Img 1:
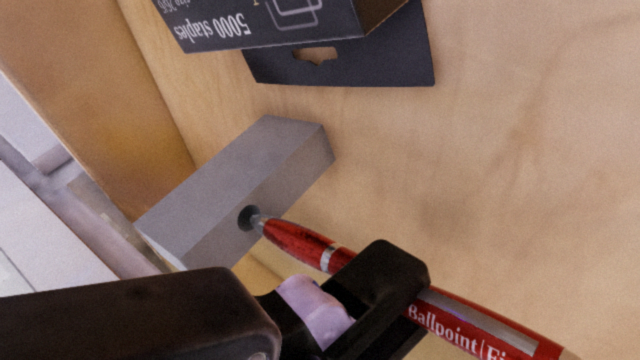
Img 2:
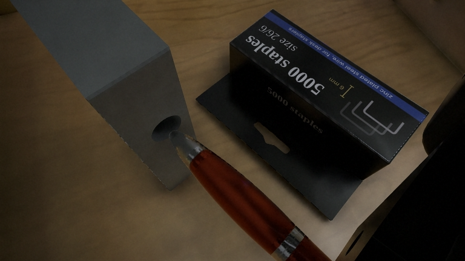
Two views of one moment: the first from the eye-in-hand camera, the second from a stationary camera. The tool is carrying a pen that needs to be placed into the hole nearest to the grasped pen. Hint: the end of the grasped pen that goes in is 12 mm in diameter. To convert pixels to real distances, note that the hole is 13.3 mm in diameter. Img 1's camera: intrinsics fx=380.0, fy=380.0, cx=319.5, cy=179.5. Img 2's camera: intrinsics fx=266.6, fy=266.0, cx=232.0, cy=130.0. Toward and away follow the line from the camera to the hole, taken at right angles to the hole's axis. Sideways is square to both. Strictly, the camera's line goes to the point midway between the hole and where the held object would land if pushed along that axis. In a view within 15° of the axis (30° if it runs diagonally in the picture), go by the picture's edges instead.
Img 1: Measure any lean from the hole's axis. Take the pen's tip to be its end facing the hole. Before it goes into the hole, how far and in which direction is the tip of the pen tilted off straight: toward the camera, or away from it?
5° away from the camera
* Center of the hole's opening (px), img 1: (249, 218)
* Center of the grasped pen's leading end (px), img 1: (253, 218)
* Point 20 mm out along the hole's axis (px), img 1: (276, 231)
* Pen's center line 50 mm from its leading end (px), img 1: (326, 255)
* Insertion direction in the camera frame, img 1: [-0.72, -0.22, 0.66]
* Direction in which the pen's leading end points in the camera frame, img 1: [-0.67, -0.20, 0.71]
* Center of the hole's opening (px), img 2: (166, 128)
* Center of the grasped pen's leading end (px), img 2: (172, 133)
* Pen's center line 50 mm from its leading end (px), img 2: (276, 233)
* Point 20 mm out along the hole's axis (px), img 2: (200, 167)
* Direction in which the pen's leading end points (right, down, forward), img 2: [-0.72, -0.61, 0.34]
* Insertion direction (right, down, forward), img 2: [-0.67, -0.67, 0.33]
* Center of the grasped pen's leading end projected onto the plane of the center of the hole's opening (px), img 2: (168, 128)
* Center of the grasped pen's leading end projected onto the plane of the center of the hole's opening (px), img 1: (249, 217)
